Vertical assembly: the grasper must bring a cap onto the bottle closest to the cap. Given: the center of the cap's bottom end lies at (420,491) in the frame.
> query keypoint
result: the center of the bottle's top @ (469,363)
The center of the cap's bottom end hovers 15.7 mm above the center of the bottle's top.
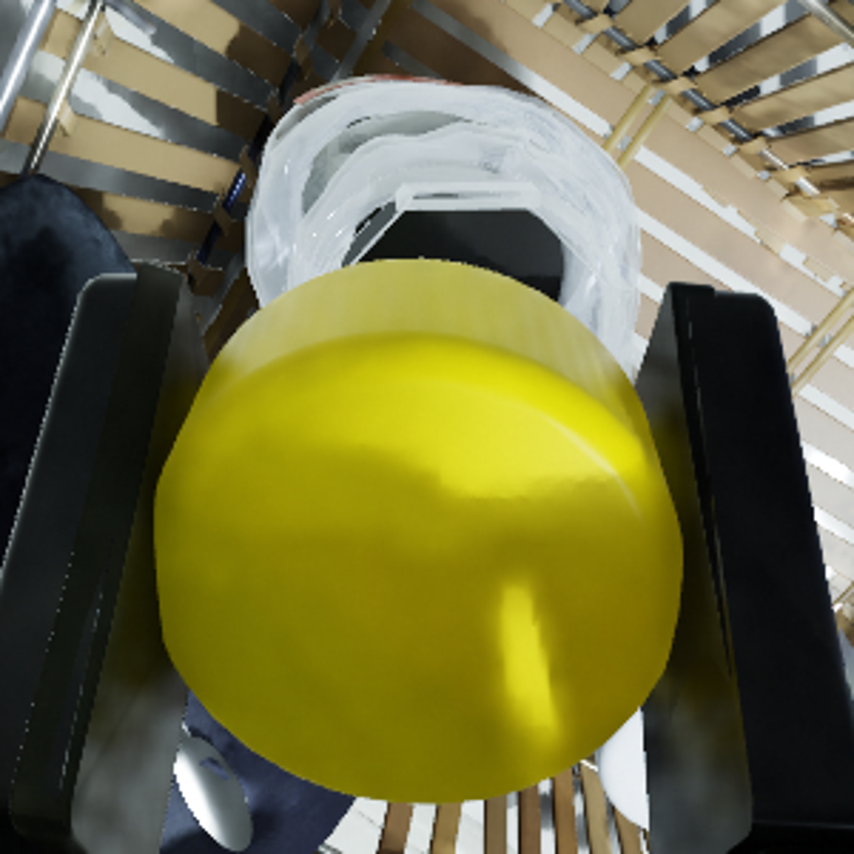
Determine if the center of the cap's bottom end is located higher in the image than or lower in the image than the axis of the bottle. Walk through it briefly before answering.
Leading end at (420,491), bottle at (469,363)
Gap along the axis ≈ 15.7 mm
Pushed straight on, it lands at (427,432)
Its miss has a component of 69.7 px toward the bottom of the picture
Scale that way ≈ 11.05 px/mm
Offset = 69.7 / 11.05 = 6.3 mm
Answer: Lower
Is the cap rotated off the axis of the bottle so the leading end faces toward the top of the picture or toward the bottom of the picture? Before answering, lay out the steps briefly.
Leading end at (420,491)
10 mm back along its center line: (417,560)
If it were straight, that would be at (414,541)
The difference has a component of 18.7 px toward the bottom of the picture
At about 13.67 px/mm, that's 18.7 / 13.67 = 1.4 mm
Its rear end leans asin(1.4 / 10) = 8° that way, so its leading end points toward the top of the picture
Answer: Up
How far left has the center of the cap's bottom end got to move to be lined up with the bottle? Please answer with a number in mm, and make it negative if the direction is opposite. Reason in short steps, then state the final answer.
Leading end at (420,491), bottle at (469,363)
Gap along the axis ≈ 15.7 mm
Pushed straight on, it lands at (427,432)
Its miss has a component of 40.8 px left
Scale that way ≈ 11.32 px/mm
Offset = 40.8 / 11.32 = 3.6 mm
Answer: -3.6
